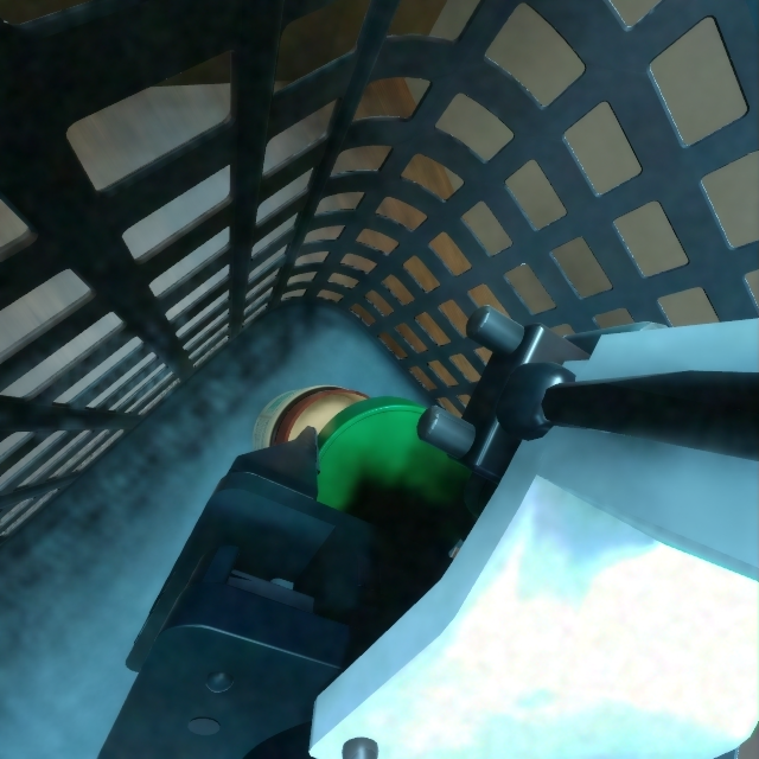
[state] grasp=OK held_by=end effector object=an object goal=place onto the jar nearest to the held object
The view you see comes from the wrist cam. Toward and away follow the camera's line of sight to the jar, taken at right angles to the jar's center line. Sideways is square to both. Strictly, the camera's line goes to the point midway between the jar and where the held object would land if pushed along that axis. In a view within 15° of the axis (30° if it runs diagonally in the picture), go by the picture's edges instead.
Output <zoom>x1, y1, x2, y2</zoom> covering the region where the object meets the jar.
<zoom>220, 320, 500, 600</zoom>
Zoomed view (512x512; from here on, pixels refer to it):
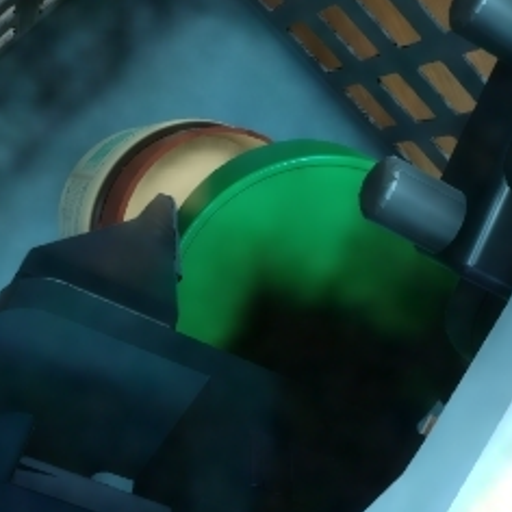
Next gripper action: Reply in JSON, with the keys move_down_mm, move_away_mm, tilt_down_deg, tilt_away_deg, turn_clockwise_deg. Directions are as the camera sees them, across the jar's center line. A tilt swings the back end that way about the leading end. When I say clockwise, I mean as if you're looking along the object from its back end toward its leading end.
{"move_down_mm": -4.5, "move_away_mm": -9.3, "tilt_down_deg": -14, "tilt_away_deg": 12, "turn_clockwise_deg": 0}
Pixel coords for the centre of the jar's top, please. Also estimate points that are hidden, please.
(225,236)
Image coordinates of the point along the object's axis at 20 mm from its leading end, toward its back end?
(321,315)
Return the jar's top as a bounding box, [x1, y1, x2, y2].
[114, 127, 320, 350]
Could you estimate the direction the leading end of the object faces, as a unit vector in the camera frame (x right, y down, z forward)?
[-0.20, -0.07, 0.98]
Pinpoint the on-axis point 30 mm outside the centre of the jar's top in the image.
(275,251)
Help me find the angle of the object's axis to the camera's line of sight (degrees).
23°
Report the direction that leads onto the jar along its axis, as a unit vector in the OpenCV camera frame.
[-0.46, 0.07, 0.88]
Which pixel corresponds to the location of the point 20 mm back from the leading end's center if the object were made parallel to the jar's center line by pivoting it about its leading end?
(347,297)
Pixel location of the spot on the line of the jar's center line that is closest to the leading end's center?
(272,250)
